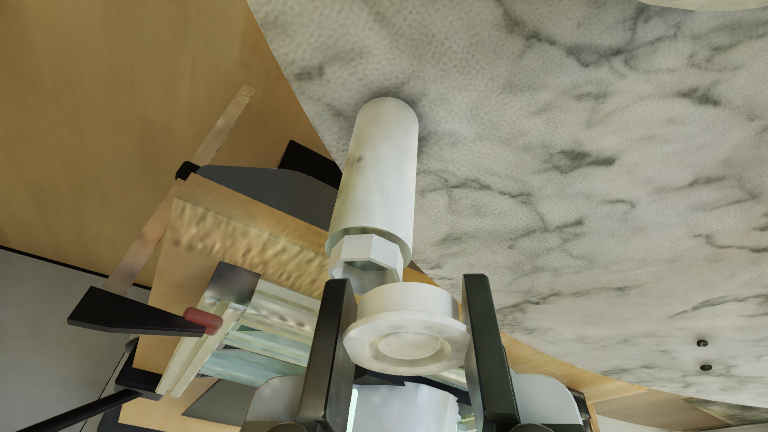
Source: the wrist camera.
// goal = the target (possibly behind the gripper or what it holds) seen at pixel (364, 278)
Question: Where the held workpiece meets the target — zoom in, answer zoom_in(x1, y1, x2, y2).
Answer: zoom_in(220, 112, 540, 432)
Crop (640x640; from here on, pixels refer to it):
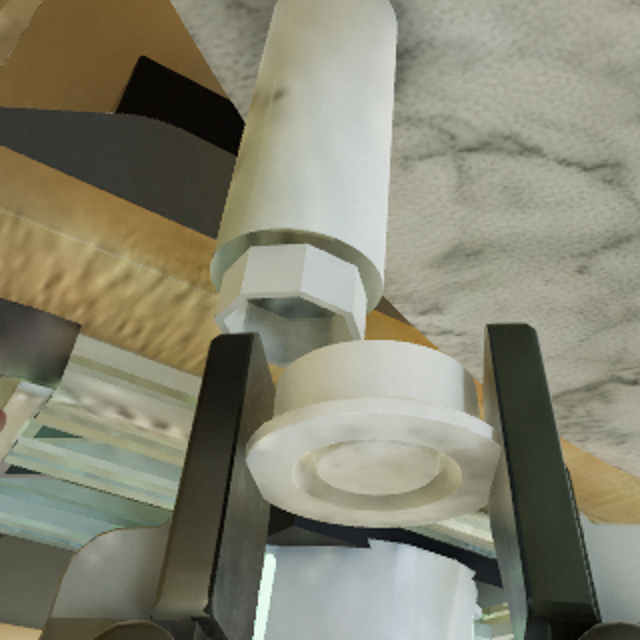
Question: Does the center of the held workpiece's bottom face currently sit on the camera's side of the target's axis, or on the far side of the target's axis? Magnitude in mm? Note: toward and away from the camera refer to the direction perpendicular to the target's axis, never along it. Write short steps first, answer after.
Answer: Leading end at x=375, y=394, target at x=289, y=332
Gap along the axis ≈ 9.3 mm
Pushed straight on, it lands at x=378, y=337
Its miss has a component of 4.1 px towards the camera
Scale that way ≈ 3.41 px/mm
Offset = 4.1 / 3.41 = 1.2 mm
So: Camera's side, 1.2 mm
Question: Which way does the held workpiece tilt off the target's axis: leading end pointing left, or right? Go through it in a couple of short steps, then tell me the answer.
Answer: Leading end at x=375, y=394
10 mm back along its center line: x=376, y=462
If it were straight, that would be at x=371, y=463
The difference has a component of 4.3 px right
At about 7.54 px/mm, that's 4.3 / 7.54 = 0.6 mm
Its rear end leans asin(0.6 / 10) = 3° that way, so its leading end points left
So: Left
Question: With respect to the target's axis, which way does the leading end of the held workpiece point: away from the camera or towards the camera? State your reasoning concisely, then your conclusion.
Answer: If it were straight, the held workpiece would be seen about 64° from end-on
It's seen about 61° from end-on
Its rear end leans 64 - 61 = 3° towards the camera, so its leading end points away from the camera
So: Away
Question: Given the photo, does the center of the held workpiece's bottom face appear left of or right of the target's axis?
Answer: Right
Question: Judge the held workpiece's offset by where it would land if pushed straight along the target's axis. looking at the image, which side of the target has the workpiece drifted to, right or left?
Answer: right
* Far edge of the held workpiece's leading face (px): x=366, y=439
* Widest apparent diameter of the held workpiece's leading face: 200 px
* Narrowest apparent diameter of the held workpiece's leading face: 101 px
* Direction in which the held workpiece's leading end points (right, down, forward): [0.03, -0.72, 0.69]
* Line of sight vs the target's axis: 60°
